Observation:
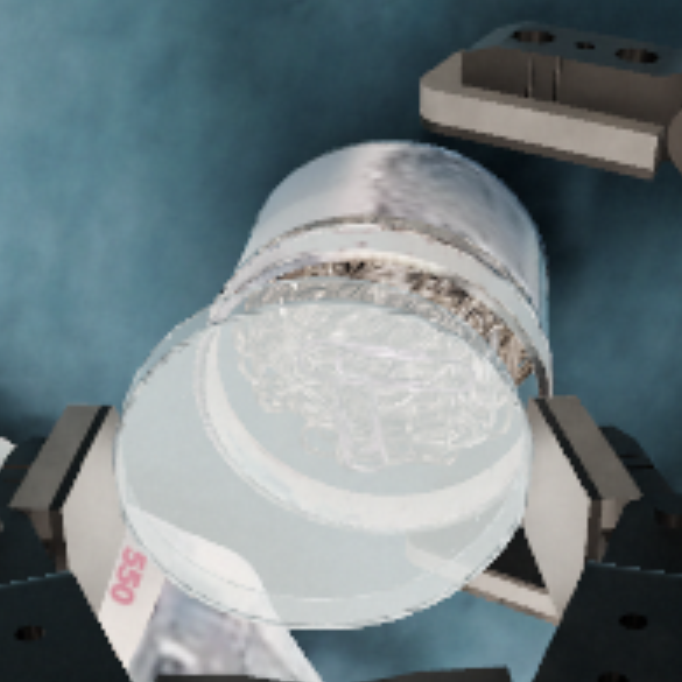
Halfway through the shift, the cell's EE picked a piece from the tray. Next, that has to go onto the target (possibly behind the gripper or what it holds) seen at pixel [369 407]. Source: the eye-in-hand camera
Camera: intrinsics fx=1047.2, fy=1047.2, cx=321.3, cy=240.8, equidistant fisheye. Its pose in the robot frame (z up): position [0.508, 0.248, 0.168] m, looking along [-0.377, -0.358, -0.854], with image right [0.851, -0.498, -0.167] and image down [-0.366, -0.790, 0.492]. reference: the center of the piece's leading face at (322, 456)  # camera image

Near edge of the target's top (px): (406, 254)
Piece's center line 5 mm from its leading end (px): (323, 477)
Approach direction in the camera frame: [0.17, -0.49, 0.85]
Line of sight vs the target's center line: 39°
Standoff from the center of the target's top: 12 mm
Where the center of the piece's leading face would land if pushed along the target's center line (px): (335, 408)
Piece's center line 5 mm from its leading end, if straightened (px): (316, 479)
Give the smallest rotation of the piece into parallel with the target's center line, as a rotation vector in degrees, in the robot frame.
[-2, -11, 0]
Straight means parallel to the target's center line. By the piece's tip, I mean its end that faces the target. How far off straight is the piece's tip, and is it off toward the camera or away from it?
6°, away from the camera
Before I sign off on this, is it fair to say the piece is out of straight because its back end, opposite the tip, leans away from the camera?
No
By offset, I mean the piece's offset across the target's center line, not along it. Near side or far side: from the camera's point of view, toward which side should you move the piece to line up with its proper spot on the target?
Near side
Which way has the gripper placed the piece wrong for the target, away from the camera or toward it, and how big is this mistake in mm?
Away from the camera, 2 mm.
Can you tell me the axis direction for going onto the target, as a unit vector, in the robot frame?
[0.00, 0.00, -1.00]
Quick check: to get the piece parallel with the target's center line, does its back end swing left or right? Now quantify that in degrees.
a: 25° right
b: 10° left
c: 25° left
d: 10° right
b
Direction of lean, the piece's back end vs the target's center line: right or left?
Right
